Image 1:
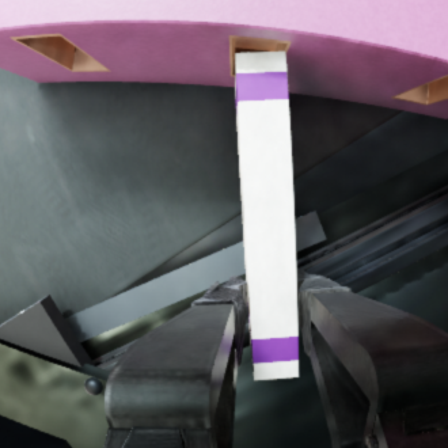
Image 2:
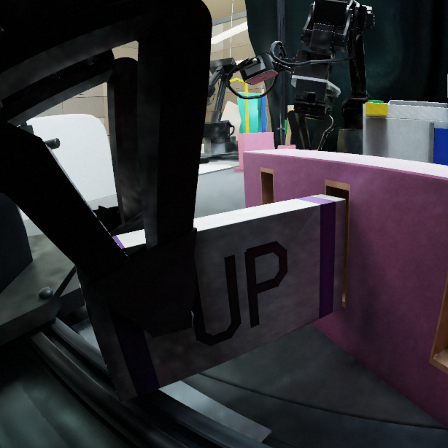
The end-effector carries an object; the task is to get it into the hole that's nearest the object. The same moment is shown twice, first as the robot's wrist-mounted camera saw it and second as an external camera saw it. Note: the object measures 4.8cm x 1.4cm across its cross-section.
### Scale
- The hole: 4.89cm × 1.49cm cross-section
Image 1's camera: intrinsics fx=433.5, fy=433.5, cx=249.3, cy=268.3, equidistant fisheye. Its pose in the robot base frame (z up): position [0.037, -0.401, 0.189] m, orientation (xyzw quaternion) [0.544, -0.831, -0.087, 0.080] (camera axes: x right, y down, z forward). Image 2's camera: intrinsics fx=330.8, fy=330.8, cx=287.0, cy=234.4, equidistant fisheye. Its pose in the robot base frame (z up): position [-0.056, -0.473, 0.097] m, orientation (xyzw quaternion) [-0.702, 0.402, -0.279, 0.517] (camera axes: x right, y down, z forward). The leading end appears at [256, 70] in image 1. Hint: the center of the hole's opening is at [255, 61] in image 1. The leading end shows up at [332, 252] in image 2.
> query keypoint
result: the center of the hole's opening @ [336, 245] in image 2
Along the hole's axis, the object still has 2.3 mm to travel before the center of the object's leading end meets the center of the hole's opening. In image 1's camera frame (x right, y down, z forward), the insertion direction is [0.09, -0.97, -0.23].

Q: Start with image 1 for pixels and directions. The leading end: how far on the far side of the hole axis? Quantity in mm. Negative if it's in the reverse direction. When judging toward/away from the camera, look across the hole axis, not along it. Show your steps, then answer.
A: Image 1: leading end at [256, 70], hole at [255, 61]
Image 2: leading end at [332, 252], hole at [336, 245]
Let g be the gap along the axis, d the offset away from image 1's camera, and s the offset to the right in image 1
s ≈ 0.5 mm
In image 1 it looks 2.9 mm out along the axis: 0.97 g + 0.24 d = 2.9
In image 2 it looks 2.7 mm across the axis (down is positive): 0.92 d + 0.39 s = 2.7
Solving: g = 2.3 mm, d = 2.7 mm
Answer: 2.7
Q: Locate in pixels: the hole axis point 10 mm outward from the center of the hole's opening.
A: [252, 91]
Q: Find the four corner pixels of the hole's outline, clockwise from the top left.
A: [232, 38], [287, 43], [272, 78], [232, 75]
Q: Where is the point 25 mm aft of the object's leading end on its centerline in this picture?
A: [260, 144]
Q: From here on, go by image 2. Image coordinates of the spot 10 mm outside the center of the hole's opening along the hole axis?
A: [316, 249]
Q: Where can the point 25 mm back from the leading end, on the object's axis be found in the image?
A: [285, 268]
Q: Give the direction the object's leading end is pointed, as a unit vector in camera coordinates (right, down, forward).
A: [0.78, -0.21, 0.59]
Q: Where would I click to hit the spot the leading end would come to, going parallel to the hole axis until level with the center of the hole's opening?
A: [336, 251]
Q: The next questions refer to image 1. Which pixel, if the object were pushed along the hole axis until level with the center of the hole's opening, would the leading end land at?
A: [256, 63]
